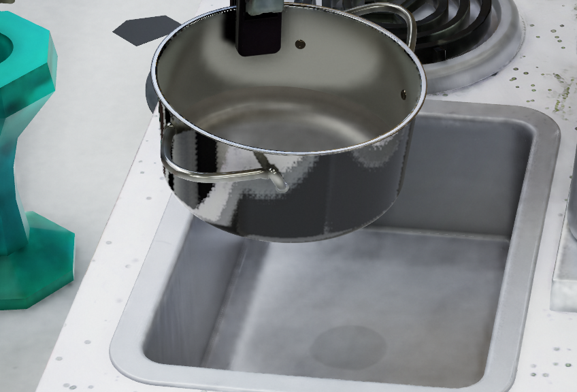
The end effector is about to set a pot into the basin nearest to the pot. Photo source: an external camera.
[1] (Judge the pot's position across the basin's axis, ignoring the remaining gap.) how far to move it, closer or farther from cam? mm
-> closer, 11.5 mm
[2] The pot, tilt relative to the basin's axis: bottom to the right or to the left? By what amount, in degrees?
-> left, 5.3°
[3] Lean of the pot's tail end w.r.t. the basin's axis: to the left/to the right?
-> right
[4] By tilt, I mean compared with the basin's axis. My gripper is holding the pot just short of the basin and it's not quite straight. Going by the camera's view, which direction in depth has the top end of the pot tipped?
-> Toward the camera
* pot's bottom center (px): (282, 180)
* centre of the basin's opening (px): (348, 233)
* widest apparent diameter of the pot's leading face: 214 px
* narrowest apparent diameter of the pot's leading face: 124 px
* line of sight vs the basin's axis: 55.2°
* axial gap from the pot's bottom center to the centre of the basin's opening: 25.3 mm
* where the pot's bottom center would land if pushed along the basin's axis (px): (284, 223)
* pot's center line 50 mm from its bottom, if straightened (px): (278, 92)
